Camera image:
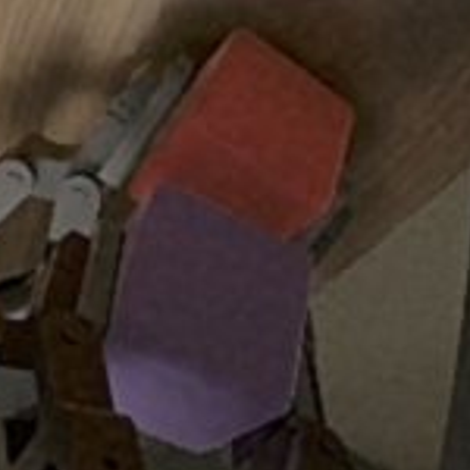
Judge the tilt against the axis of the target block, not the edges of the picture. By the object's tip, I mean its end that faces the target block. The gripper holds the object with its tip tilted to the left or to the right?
The tip is tilted to the left.

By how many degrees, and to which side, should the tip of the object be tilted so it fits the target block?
6° to the right

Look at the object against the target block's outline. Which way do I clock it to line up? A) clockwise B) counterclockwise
A

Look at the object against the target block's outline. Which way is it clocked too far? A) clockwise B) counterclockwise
B
